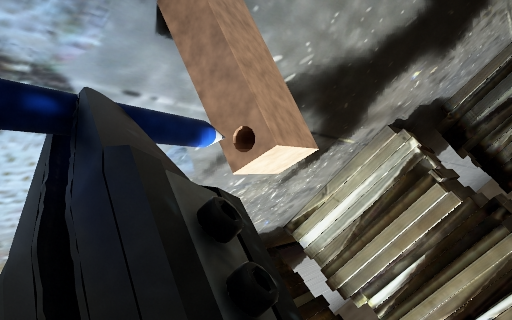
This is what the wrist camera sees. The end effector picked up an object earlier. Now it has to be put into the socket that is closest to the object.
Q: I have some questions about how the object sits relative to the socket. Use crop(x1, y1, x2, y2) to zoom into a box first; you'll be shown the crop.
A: crop(140, 80, 280, 220)
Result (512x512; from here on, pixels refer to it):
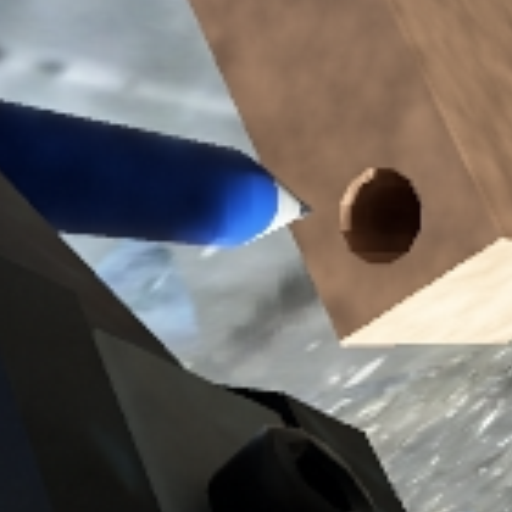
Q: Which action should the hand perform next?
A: Swing the object's rear end 10.3° away from the viewer, pivoting on its leading end. Then slide it straight in.
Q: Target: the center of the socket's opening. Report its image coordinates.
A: (380, 216)
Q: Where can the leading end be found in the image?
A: (309, 210)
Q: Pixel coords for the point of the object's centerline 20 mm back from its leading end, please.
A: (192, 193)
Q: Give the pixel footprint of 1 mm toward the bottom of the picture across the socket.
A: 11.4
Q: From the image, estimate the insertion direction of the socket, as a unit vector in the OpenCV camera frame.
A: [0.52, 0.02, 0.85]
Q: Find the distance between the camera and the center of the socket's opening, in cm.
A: 15.3 cm
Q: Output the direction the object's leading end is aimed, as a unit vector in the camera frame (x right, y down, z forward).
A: [0.36, 0.02, 0.93]
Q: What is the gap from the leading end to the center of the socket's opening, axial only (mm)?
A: 10.6
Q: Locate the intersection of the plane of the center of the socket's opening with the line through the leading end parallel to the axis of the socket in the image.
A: (379, 217)
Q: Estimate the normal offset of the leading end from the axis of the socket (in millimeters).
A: 0.1
